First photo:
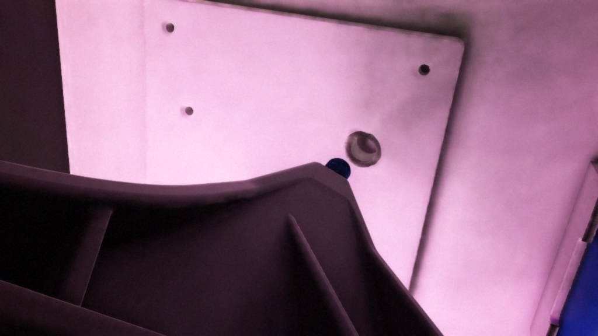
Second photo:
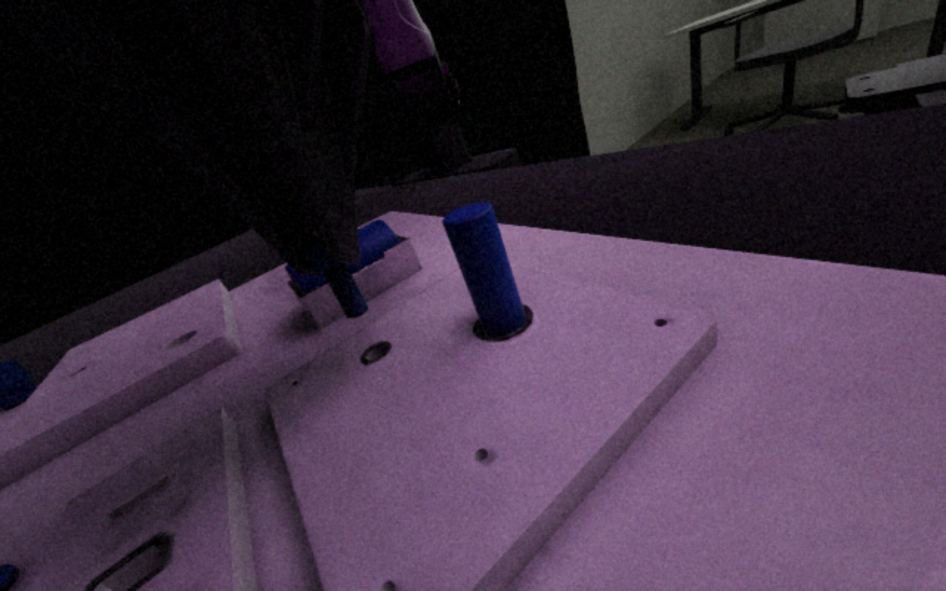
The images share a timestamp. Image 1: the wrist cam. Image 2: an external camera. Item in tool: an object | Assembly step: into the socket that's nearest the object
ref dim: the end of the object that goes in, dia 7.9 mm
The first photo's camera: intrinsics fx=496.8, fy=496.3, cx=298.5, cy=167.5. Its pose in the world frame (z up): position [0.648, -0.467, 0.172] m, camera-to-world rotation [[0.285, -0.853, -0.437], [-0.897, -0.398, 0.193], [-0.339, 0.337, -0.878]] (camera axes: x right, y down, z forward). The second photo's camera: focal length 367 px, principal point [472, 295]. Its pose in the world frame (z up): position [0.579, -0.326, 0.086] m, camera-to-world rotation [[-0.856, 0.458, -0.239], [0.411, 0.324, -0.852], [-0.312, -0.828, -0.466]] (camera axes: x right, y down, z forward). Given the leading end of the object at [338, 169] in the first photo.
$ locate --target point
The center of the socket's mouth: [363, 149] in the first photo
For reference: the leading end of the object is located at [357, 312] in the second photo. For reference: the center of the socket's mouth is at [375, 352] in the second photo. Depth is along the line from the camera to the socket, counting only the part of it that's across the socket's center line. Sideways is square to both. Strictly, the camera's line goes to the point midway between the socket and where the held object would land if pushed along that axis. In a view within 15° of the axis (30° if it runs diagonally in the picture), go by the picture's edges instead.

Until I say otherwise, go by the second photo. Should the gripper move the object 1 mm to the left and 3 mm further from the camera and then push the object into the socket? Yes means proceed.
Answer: Yes. It's already straight, so go ahead.

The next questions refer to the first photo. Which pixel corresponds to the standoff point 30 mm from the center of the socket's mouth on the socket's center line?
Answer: [339, 182]

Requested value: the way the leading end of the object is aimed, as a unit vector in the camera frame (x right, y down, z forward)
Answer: [0.35, -0.35, 0.87]

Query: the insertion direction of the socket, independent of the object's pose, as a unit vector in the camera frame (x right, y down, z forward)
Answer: [0.34, -0.34, 0.88]

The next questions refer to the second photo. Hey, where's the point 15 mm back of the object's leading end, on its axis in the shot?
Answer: [337, 275]

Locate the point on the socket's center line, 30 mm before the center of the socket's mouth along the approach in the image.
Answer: [337, 284]

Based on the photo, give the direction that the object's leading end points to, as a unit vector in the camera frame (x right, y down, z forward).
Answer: [0.29, 0.84, 0.46]

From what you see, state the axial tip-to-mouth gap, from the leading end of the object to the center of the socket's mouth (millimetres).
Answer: 19

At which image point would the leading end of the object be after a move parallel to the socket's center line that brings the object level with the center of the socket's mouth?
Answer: [381, 353]

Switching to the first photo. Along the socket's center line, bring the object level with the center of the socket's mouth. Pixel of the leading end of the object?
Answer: [353, 150]
